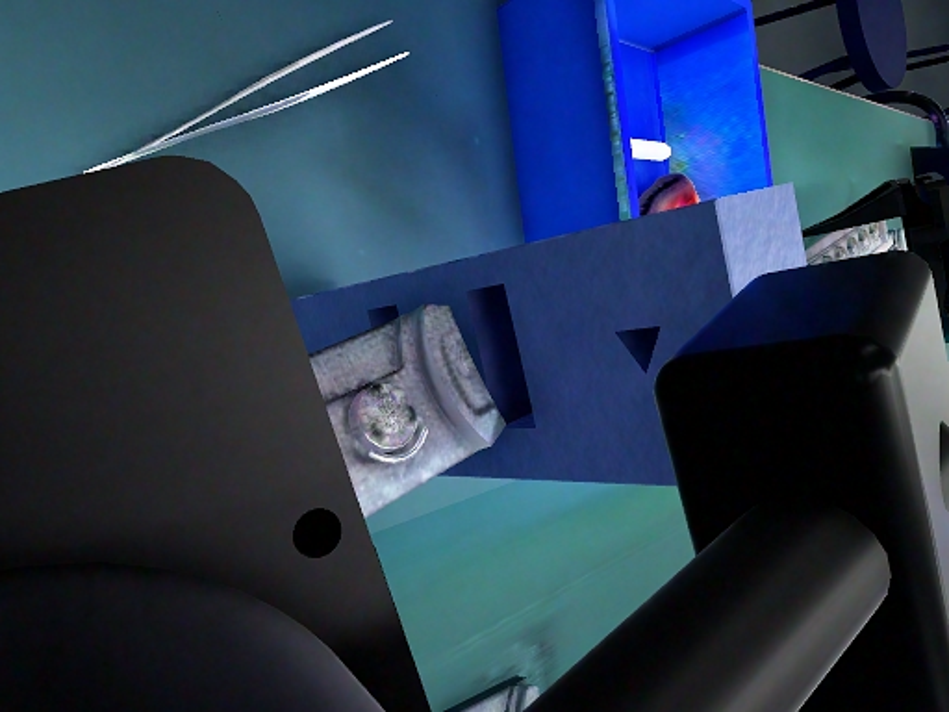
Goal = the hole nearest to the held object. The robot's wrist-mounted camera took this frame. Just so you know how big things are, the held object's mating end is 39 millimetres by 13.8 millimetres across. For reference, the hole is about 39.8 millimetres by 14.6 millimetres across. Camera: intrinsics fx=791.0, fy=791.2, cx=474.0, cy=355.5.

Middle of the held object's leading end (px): (462, 372)

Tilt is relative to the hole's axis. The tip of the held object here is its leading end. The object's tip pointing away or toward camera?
toward

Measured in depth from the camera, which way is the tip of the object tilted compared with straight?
Toward the camera

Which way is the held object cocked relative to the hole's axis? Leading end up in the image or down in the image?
Up

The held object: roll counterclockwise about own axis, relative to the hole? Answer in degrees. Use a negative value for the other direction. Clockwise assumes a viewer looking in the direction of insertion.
13

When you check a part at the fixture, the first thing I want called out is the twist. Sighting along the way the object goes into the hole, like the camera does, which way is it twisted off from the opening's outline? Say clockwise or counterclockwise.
counterclockwise
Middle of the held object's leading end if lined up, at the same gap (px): (463, 372)

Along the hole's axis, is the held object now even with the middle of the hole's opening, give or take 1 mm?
No
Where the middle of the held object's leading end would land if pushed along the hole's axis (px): (499, 358)
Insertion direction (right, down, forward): [0.68, -0.24, 0.70]
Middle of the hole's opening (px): (500, 358)
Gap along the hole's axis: 14.7 mm
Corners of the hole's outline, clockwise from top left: (465, 291), (504, 283), (536, 428), (496, 428)
